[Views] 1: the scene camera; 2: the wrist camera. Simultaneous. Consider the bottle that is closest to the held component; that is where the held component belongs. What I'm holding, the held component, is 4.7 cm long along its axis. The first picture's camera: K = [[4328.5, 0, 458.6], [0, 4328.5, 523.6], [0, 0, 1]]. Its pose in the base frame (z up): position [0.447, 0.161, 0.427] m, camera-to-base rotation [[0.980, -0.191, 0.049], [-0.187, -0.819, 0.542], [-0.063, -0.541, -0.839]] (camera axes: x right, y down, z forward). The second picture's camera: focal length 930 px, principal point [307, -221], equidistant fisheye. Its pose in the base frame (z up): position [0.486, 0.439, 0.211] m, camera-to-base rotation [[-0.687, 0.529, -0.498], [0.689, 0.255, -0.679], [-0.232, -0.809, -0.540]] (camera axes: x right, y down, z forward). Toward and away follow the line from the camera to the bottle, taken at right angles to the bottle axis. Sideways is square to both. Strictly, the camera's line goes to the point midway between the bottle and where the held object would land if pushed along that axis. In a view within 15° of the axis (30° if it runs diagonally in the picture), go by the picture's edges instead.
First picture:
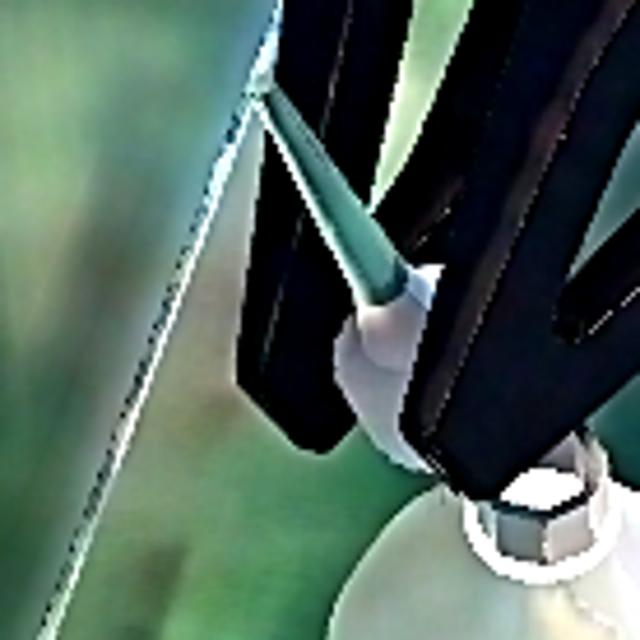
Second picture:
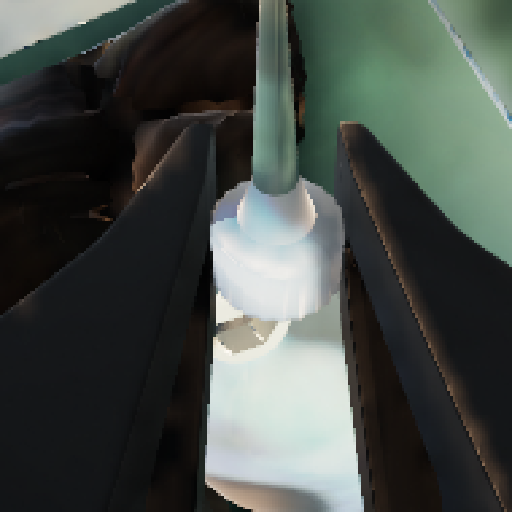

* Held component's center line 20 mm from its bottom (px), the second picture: [275, 169]

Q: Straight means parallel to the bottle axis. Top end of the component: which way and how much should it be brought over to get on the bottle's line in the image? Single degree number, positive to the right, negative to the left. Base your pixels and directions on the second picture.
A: -16°
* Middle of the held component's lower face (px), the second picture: [277, 269]
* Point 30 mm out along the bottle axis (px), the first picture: [522, 268]
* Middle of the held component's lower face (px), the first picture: [453, 398]
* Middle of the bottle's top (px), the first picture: [539, 465]
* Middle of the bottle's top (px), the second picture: [221, 291]
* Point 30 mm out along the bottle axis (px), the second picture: [136, 175]
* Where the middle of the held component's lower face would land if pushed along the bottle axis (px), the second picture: [286, 283]
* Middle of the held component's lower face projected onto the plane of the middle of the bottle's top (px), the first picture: [456, 426]

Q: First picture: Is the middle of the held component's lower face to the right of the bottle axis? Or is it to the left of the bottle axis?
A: Left

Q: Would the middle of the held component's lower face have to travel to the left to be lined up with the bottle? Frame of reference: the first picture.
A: No

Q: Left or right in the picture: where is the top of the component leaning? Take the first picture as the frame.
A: Left
